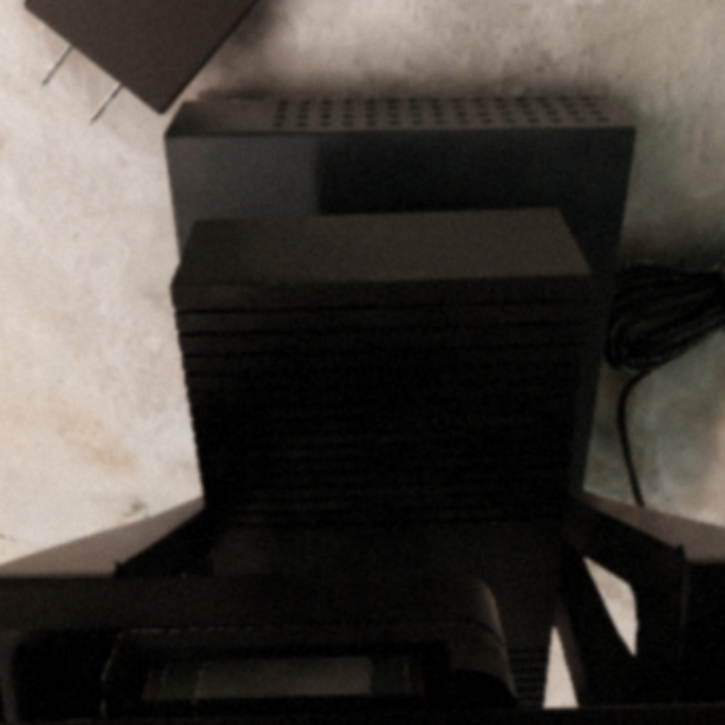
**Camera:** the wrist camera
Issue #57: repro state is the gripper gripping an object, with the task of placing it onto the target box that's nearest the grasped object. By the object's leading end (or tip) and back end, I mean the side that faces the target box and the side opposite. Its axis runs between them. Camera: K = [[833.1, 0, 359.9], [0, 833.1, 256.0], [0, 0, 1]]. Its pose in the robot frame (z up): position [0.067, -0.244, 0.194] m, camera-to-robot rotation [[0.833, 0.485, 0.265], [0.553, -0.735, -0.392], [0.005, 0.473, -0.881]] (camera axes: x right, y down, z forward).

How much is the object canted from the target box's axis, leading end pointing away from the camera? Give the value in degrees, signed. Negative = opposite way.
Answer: 1
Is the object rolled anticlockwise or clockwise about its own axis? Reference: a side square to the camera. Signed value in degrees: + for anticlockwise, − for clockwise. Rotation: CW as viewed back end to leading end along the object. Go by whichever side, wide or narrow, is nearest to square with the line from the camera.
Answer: -1
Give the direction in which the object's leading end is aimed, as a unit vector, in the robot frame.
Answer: [0.00, -0.01, -1.00]
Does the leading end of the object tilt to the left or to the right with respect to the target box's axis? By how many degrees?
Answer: 0°
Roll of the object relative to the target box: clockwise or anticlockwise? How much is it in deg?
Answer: 1° anticlockwise
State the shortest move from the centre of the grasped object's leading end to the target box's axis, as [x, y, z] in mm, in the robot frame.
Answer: [5.1, 0.2, 0.0]
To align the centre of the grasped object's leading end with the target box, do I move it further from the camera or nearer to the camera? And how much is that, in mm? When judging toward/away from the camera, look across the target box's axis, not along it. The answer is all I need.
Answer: 2.9 mm further
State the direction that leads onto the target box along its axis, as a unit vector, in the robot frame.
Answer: [0.00, 0.00, -1.00]
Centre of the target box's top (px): (397, 426)
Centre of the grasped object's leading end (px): (383, 497)
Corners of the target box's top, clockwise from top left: (160, 134), (640, 127), (563, 631), (227, 636)
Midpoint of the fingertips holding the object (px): (383, 512)
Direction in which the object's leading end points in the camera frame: [-0.01, -0.46, 0.89]
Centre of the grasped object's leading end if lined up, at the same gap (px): (402, 505)
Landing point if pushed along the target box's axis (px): (380, 418)
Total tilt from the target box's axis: 1°
